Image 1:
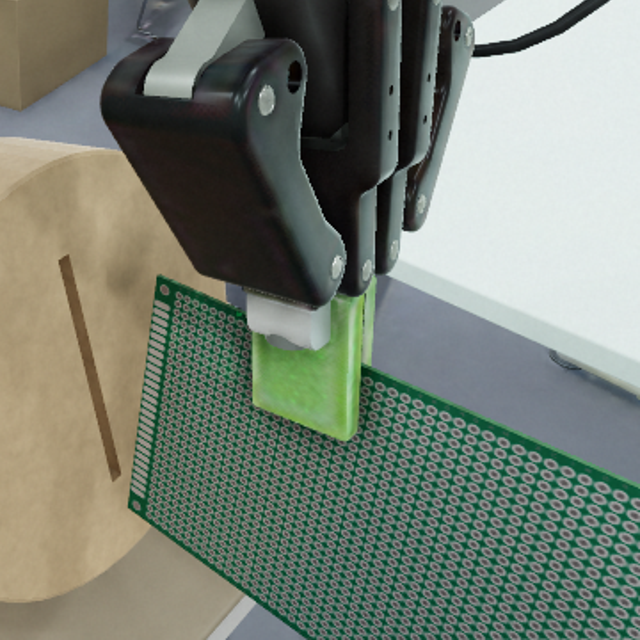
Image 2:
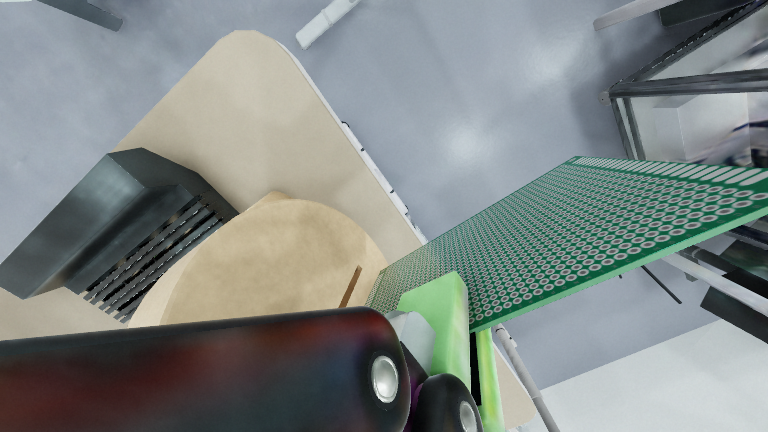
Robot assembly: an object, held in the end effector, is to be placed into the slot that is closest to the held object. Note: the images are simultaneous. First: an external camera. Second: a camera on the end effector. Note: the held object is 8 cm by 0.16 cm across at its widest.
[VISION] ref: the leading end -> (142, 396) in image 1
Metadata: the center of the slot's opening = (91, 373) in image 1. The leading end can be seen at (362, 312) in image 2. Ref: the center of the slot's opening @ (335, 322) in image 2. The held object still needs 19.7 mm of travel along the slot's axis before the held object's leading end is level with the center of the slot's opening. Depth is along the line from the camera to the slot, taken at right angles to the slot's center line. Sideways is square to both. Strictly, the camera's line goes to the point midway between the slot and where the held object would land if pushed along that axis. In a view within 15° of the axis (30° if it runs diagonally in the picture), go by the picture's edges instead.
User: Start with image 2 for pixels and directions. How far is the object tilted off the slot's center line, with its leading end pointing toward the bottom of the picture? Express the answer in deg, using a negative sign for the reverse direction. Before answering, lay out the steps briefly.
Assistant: Leading end at (362, 312)
50 mm back along its center line: (452, 264)
If it were straight, that would be at (459, 287)
The difference has a component of 25.1 px toward the top of the picture
At about 2.63 px/mm, that's 25.1 / 2.63 = 9.5 mm
Its rear end leans asin(9.5 / 50) = 11° that way, so its leading end points toward the bottom of the picture
Final answer: 11

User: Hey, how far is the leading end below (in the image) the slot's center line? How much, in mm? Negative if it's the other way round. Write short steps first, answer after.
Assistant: Leading end at (362, 312), slot at (335, 322)
Gap along the axis ≈ 19.7 mm
Pushed straight in, it lands at (334, 319)
Its miss has a component of 3.0 px toward the top of the picture
Scale that way ≈ 2.05 px/mm
Offset = 3.0 / 2.05 = 1.5 mm
Final answer: -1.5

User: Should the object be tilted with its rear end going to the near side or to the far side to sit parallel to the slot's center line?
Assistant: Near side

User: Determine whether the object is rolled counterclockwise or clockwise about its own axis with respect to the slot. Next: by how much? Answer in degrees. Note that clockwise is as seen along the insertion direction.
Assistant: 13° clockwise
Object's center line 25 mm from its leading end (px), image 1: (220, 442)
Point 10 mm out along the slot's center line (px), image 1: (115, 384)
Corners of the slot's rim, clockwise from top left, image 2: (358, 264), (362, 268), (295, 422), (287, 417)
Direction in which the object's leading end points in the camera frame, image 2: [-0.78, 0.53, 0.33]
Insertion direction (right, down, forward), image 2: [-0.79, 0.38, 0.48]
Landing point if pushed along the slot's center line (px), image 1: (94, 373)
